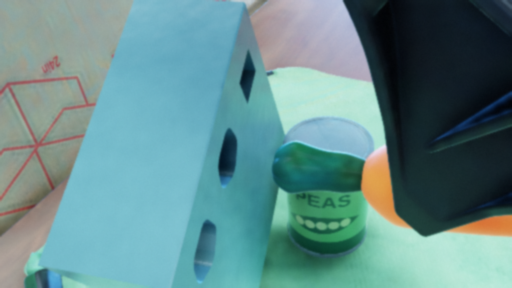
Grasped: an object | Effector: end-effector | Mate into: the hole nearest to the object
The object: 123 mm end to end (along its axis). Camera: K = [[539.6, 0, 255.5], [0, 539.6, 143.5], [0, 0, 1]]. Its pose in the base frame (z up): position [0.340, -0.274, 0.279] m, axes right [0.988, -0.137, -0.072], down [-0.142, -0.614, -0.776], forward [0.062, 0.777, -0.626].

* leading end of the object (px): [274, 165]
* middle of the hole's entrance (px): [228, 157]
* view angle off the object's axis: 75°
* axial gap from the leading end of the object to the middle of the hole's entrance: 17 mm
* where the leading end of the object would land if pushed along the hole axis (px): [227, 159]
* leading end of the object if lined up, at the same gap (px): [275, 163]
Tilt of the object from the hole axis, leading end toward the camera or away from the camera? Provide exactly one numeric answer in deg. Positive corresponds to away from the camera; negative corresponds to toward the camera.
+3
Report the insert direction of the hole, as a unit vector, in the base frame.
[-0.92, 0.39, 0.00]
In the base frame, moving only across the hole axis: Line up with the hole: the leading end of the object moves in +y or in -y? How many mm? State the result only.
+y, 1 mm
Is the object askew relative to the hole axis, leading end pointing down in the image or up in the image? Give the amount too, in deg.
down, 1°
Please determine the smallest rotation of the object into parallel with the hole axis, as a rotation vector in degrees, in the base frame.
[1, 3, 2]
